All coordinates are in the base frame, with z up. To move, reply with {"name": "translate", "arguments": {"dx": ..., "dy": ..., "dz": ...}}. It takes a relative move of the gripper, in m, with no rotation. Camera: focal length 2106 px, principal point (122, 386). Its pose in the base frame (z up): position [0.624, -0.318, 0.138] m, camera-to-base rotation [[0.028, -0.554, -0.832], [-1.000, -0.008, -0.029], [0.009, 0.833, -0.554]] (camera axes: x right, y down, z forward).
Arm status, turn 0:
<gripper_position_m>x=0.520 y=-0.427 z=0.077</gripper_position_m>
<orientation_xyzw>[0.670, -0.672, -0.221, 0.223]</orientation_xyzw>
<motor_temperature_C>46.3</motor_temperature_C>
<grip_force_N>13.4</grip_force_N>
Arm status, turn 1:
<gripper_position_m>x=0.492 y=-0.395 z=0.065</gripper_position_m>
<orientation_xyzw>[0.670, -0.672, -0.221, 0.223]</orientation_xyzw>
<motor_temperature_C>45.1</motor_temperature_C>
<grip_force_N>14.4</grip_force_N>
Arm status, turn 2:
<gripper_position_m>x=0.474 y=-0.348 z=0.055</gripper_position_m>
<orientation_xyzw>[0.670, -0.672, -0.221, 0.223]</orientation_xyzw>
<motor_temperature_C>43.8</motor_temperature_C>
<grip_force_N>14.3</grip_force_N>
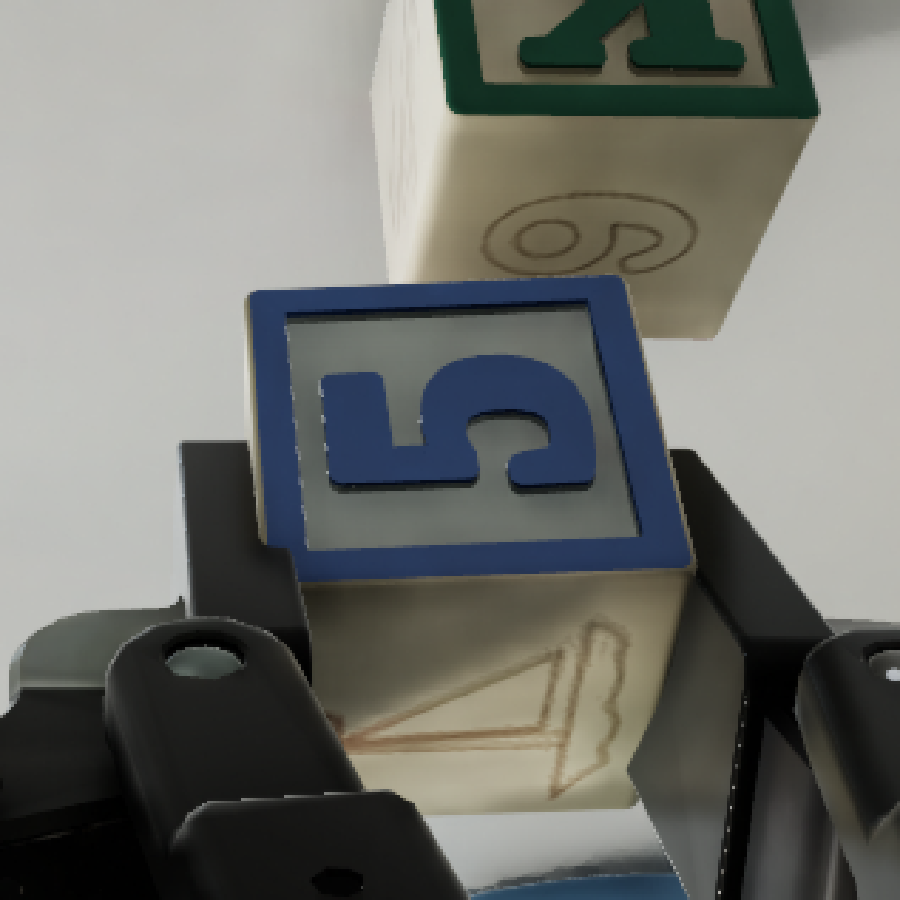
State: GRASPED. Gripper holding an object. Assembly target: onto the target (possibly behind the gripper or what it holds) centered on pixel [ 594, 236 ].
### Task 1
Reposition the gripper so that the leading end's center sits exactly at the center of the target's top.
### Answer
{"name": "translate", "arguments": {"dx": 0.007, "dy": -0.014, "dz": -0.013}}
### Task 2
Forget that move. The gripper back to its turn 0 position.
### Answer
{"name": "translate", "arguments": {"dx": 0.046, "dy": -0.079, "dz": 0.022}}
